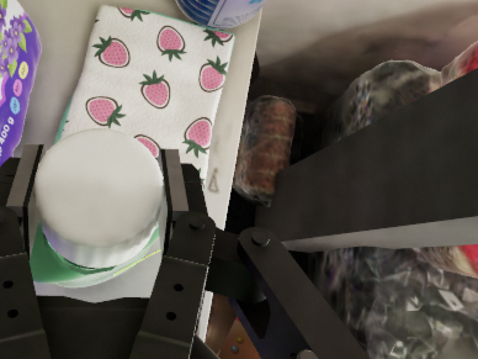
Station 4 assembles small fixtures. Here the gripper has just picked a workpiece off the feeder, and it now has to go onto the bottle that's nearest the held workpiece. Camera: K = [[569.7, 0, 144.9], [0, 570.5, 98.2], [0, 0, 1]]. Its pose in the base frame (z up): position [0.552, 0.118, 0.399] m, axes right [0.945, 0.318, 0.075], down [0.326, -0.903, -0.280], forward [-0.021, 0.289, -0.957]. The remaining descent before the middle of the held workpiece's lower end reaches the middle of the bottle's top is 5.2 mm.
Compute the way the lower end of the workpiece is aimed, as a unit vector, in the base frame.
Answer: [0.05, -0.17, -0.98]
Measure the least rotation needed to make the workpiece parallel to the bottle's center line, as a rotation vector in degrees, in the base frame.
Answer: [10, 3, 0]
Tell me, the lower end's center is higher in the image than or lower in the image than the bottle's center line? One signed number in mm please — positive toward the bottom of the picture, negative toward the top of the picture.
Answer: -3.8
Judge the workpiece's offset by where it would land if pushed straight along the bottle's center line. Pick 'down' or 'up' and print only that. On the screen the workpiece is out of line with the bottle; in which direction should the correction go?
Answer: down
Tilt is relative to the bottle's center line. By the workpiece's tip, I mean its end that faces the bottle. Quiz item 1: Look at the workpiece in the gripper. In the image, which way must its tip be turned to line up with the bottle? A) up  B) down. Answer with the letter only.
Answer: A
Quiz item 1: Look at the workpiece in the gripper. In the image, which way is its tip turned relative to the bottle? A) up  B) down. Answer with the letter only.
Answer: B
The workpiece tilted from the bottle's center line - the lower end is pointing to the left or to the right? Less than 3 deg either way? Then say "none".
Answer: none
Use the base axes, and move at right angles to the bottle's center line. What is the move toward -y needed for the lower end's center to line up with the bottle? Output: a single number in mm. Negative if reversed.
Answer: 4.6
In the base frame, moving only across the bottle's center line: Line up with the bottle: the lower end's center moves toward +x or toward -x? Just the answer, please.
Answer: -x
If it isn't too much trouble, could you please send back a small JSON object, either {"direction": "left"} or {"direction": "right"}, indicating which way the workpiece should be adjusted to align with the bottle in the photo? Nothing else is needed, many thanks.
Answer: {"direction": "left"}
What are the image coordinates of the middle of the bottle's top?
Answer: x=90, y=223
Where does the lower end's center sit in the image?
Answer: x=99, y=211
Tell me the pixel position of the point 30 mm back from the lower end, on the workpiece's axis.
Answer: x=100, y=187
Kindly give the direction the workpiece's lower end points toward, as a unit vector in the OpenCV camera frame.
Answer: [-0.08, 0.44, 0.89]
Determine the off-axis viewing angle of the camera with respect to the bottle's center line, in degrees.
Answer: 4 deg
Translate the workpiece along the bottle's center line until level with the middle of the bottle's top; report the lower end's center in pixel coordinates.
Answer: x=99, y=213
